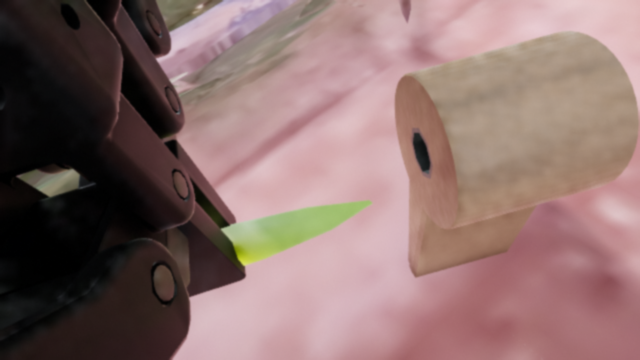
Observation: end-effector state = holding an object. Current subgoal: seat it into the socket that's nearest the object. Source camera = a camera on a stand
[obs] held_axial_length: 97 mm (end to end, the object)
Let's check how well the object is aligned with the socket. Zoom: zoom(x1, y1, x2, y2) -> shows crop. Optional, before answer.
zoom(230, 60, 500, 330)
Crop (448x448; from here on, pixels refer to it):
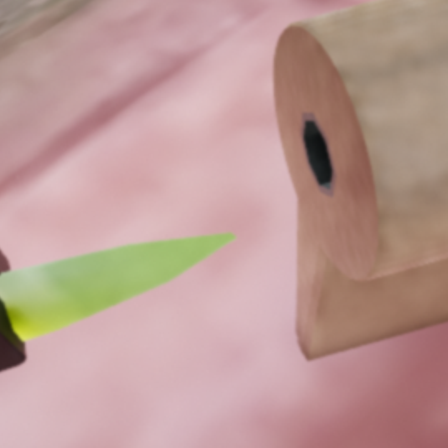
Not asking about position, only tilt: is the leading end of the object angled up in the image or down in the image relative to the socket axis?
Up
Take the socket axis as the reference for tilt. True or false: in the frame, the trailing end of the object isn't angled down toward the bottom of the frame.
False
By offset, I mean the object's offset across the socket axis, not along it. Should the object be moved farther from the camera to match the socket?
Yes
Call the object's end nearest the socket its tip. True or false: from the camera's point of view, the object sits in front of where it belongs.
True
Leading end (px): (235, 235)
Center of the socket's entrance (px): (317, 154)
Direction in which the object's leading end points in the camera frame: [0.95, -0.30, 0.01]
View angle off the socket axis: 73°
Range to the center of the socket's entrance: 10.4 cm
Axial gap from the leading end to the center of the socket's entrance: 16.9 mm
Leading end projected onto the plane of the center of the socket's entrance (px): (336, 207)
